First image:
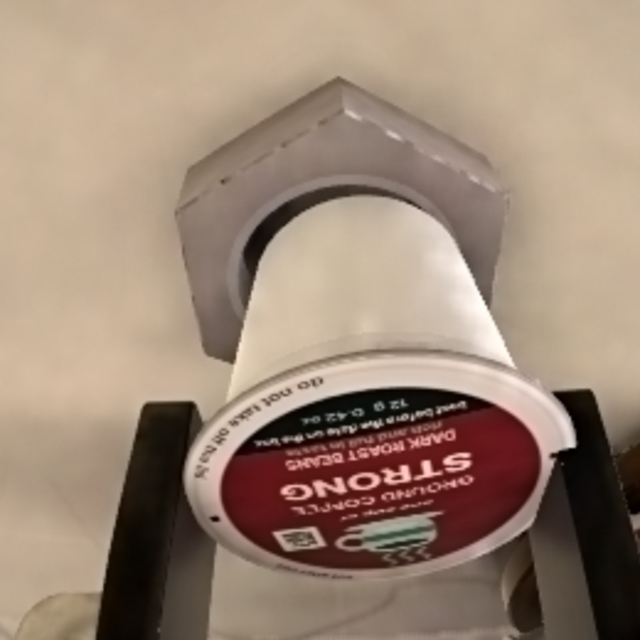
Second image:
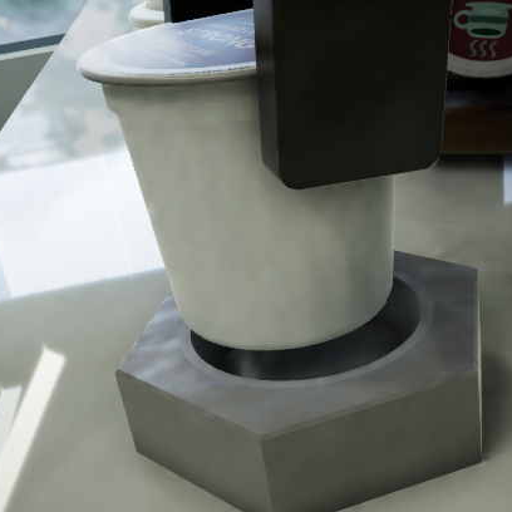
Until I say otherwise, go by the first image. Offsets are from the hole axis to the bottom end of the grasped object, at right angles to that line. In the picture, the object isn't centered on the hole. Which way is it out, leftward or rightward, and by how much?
Rightward, 2 mm
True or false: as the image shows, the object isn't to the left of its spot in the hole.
True
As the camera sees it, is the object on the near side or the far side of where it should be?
the near side
